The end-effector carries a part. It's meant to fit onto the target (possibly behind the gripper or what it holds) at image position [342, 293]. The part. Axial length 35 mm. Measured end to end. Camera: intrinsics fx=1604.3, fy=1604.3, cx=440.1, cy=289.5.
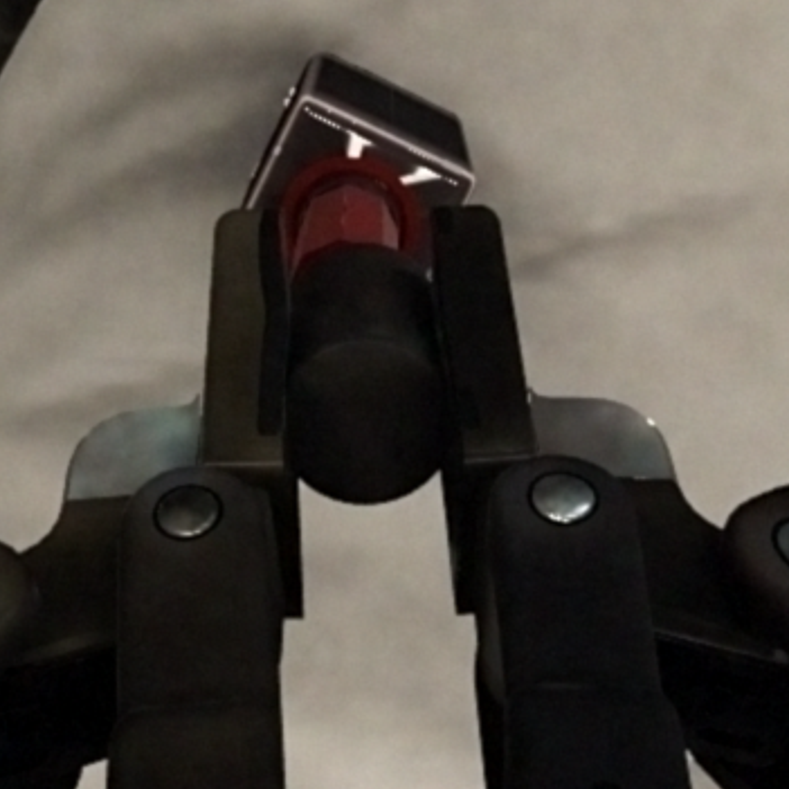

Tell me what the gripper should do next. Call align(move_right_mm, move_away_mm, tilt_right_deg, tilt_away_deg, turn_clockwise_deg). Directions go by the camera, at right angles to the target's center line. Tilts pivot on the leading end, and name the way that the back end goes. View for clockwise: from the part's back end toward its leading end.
align(-2.4, -1.8, 0, 1, 0)
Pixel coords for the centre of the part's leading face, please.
(363, 313)
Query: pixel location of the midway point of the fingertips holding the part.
(358, 276)
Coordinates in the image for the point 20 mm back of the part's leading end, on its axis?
(364, 370)
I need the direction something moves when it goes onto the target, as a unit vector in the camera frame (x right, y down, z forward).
[-0.04, -0.28, 0.96]
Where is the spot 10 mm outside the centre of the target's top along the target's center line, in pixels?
(341, 319)
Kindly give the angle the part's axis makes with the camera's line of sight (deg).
17 degrees
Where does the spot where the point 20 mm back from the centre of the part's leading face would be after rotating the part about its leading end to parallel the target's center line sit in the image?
(363, 372)
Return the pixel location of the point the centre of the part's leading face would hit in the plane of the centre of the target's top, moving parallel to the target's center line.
(363, 309)
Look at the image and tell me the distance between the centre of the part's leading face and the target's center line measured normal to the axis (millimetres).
3 mm
